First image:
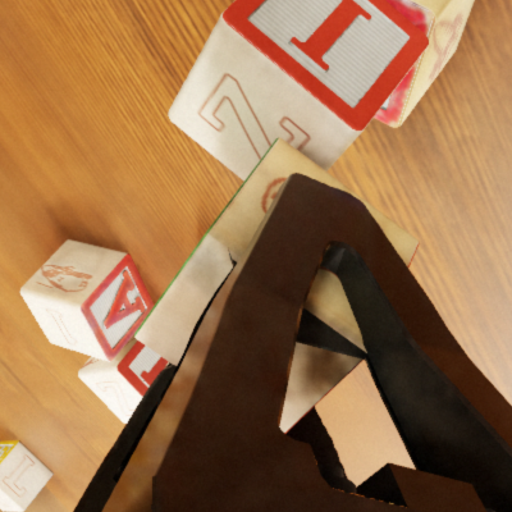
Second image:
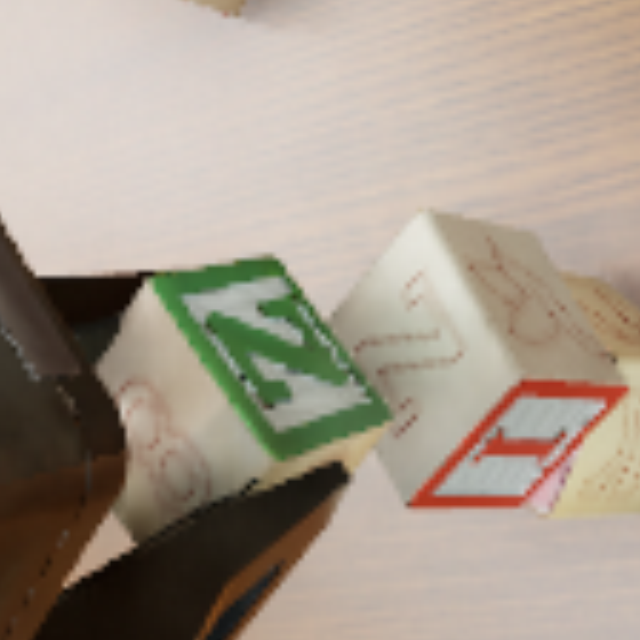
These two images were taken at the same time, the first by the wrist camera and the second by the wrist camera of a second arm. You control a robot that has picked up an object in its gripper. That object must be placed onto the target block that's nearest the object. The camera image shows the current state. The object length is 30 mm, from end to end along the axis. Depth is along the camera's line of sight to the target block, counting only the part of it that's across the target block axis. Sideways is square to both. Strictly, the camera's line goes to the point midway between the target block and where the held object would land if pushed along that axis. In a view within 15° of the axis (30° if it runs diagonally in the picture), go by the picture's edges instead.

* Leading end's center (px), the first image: [309, 237]
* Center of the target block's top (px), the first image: [255, 125]
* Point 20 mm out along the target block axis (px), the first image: [192, 196]
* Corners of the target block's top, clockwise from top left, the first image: [219, 15], [360, 133], [285, 217], [163, 117]
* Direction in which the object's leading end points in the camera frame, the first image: [0.33, -0.59, 0.74]
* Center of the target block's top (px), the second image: [409, 358]
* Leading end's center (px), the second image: [285, 403]
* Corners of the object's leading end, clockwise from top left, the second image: [276, 251], [399, 417], [300, 550], [181, 388]
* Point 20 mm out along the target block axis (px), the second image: [317, 349]
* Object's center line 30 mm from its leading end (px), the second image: [159, 443]
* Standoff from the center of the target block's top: 6.1 mm
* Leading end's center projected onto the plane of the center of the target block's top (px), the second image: [312, 405]
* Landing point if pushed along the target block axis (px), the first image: [324, 216]
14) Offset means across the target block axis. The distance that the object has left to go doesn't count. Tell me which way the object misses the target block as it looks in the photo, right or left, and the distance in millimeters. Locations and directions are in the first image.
Right, 19.9 millimeters
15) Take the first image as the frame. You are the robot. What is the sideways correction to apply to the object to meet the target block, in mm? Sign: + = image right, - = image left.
-19.9 mm
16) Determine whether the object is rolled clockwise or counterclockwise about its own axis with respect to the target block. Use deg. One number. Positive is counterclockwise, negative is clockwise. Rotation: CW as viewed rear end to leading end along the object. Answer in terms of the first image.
2
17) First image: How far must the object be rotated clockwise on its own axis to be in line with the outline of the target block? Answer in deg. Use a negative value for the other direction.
2
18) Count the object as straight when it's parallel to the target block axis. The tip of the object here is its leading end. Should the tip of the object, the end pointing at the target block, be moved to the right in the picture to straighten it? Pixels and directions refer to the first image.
Yes
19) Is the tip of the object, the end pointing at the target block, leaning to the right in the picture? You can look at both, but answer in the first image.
No
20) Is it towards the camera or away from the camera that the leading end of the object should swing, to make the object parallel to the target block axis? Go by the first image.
Towards
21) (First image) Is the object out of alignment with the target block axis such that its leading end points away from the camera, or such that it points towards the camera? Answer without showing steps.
Away
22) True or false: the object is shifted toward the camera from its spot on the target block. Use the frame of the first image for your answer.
False
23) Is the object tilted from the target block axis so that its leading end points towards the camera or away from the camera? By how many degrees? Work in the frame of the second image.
Away, 7 degrees
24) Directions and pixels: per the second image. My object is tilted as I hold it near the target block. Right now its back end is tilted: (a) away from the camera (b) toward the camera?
b
